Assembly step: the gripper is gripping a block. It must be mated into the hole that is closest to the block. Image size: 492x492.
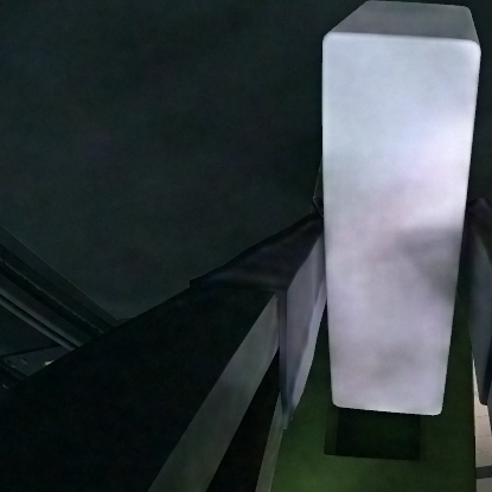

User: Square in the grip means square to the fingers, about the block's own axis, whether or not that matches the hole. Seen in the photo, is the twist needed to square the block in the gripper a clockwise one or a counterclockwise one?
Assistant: It's a counterclockwise twist.

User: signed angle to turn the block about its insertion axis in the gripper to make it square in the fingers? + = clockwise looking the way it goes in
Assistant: -4°

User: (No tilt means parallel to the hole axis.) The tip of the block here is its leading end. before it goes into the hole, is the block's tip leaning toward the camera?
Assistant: yes

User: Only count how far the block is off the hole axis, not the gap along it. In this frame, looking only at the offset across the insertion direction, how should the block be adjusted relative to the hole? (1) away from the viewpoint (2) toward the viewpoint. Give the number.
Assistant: 2

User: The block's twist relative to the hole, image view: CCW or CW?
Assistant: CW

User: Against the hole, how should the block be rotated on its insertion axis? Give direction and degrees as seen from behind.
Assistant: Anticlockwise 3°

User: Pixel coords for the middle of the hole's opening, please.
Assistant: (379, 378)

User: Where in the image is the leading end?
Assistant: (394, 349)

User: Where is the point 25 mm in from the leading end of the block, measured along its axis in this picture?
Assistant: (398, 250)

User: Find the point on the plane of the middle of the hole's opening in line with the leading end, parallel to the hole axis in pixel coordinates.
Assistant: (393, 365)

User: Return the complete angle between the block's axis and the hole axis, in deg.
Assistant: 21
